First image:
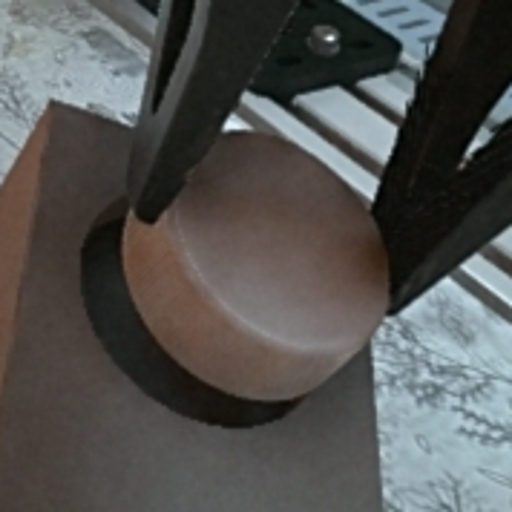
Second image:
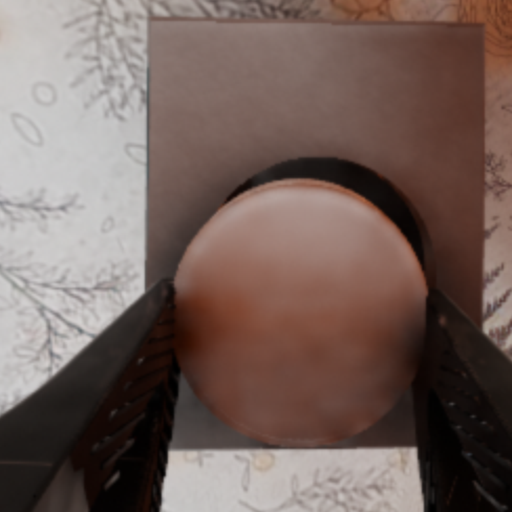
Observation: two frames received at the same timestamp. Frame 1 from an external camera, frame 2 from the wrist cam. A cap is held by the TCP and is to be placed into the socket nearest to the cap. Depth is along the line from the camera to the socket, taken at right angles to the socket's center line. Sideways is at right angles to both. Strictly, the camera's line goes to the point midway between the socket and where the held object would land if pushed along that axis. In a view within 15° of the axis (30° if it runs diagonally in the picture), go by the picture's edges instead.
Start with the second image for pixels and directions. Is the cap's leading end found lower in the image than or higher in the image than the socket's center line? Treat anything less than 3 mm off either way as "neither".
neither
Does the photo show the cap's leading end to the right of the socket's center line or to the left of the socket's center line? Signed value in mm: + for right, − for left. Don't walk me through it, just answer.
-3.4
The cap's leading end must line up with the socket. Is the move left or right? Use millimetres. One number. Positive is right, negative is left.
3.4
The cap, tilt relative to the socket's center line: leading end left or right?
right
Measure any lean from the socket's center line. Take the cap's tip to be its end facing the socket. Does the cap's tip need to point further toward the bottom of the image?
No
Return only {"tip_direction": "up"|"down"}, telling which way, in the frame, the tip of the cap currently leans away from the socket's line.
{"tip_direction": "down"}
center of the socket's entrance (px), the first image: (204, 298)
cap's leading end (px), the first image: (236, 278)
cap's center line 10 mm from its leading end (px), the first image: (268, 248)
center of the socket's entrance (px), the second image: (318, 276)
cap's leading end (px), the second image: (299, 296)
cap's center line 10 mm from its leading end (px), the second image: (299, 309)
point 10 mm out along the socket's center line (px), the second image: (322, 289)
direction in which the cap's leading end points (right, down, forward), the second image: [-0.02, 0.05, 1.00]
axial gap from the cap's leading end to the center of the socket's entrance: 4.4 mm
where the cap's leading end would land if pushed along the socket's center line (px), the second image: (298, 289)
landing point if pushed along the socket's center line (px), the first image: (224, 292)
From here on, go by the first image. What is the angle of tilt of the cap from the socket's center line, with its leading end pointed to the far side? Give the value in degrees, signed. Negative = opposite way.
1.2
